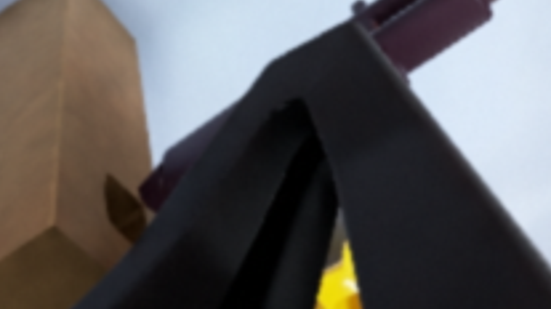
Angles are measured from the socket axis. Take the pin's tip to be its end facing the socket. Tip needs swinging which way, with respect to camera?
Toward the camera.
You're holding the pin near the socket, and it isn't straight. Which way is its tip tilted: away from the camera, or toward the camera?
away
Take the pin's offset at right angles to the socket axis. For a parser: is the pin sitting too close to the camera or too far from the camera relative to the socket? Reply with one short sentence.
It is too close to the camera.
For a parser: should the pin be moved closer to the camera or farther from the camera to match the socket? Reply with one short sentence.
It should be moved farther from the camera.
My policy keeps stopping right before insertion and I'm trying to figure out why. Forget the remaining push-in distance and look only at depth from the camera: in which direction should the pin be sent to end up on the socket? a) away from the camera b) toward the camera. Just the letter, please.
a
